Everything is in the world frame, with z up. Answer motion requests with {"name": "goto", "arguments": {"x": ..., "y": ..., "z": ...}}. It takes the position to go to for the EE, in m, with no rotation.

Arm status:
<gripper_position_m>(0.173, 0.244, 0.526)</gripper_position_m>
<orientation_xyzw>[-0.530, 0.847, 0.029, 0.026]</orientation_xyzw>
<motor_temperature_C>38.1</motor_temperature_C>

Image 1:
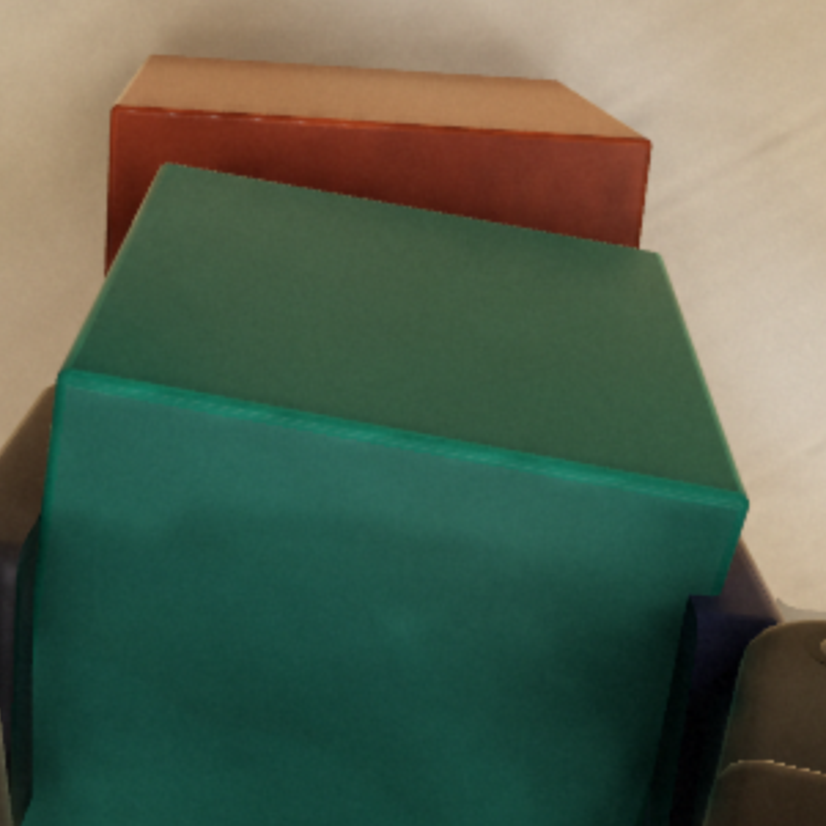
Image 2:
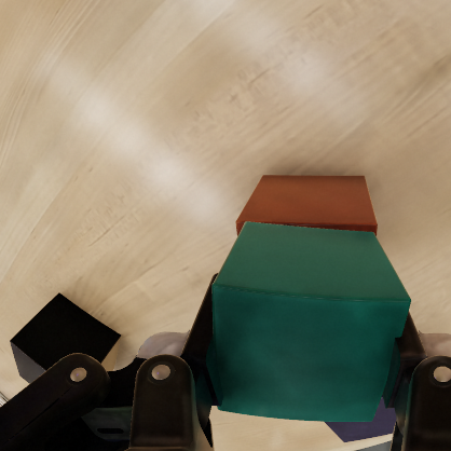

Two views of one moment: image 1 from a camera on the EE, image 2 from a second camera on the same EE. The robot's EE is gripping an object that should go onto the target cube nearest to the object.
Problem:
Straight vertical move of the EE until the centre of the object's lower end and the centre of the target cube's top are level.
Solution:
{"name": "goto", "arguments": {"x": 0.173, "y": 0.244, "z": 0.521}}
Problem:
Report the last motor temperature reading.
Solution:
38.1 C
